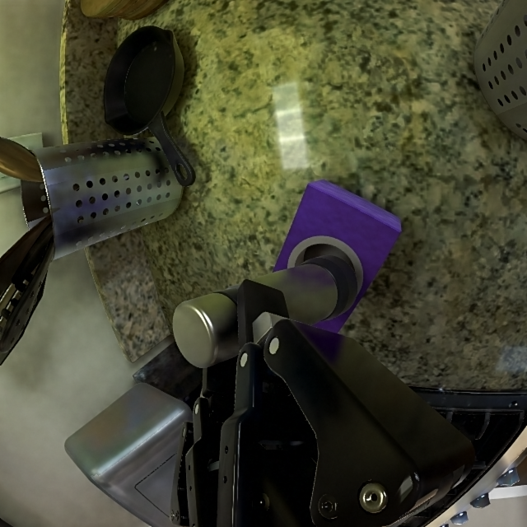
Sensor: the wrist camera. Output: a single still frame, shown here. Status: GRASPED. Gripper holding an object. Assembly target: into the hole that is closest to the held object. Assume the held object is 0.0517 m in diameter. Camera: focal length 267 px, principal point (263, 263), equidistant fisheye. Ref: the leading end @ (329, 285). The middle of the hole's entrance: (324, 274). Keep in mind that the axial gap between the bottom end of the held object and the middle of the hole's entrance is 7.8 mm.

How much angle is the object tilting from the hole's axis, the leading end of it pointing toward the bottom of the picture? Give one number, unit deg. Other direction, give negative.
13
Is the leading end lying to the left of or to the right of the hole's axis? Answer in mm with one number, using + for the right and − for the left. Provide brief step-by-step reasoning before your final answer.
Leading end at (329, 285), hole at (324, 274)
Gap along the axis ≈ 7.8 mm
Pushed straight in, it lands at (331, 281)
Its miss has a component of 8.5 px to the right
Scale that way ≈ 1.12 px/mm
Offset = 8.5 / 1.12 = 7.6 mm
Final answer: 7.6
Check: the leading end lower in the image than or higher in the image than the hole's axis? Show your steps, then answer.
Leading end at (329, 285), hole at (324, 274)
Gap along the axis ≈ 7.8 mm
Pushed straight in, it lands at (331, 281)
Its miss has a component of 5.8 px toward the bottom of the picture
Scale that way ≈ 1.04 px/mm
Offset = 5.8 / 1.04 = 5.6 mm
Final answer: Lower
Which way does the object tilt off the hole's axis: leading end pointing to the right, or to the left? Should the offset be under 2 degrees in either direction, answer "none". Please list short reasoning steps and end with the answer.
Leading end at (329, 285)
50 mm back along its center line: (299, 297)
If it were straight, that would be at (311, 316)
The difference has a component of 14.7 px to the left
At about 1.41 px/mm, that's 14.7 / 1.41 = 10.4 mm
Its tail end leans asin(10.4 / 50) = 12° that way, so its leading end points to the right
Final answer: Right
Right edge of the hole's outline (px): (355, 280)
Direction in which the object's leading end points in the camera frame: [0.62, -0.09, 0.78]
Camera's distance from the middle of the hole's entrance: 23.3 cm
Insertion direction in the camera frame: [0.45, -0.35, 0.82]
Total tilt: 18 degrees
